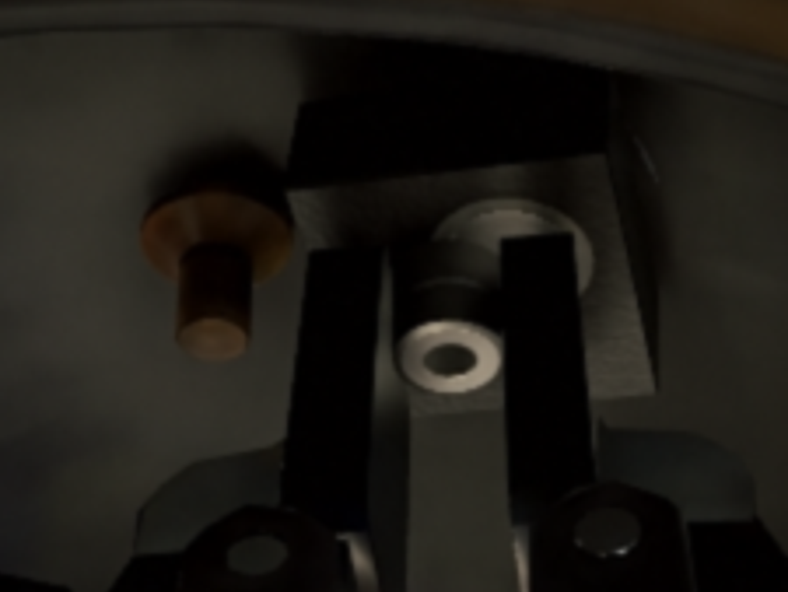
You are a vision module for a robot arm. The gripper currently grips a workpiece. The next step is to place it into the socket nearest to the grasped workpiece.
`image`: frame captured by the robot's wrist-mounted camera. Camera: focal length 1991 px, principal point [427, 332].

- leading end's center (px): [449, 277]
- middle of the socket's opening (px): [510, 261]
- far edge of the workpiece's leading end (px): [446, 316]
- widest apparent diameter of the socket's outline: 133 px
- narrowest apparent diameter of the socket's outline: 97 px
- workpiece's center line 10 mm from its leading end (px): [450, 359]
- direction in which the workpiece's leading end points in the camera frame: [0.00, -0.76, 0.65]
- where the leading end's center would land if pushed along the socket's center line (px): [451, 260]
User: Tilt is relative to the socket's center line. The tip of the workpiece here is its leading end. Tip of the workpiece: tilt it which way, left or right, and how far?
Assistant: 5° to the right
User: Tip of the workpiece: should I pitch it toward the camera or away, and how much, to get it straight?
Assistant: Away, 4°
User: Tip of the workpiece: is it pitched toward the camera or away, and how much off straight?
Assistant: Toward, 4°
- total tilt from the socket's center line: 6°
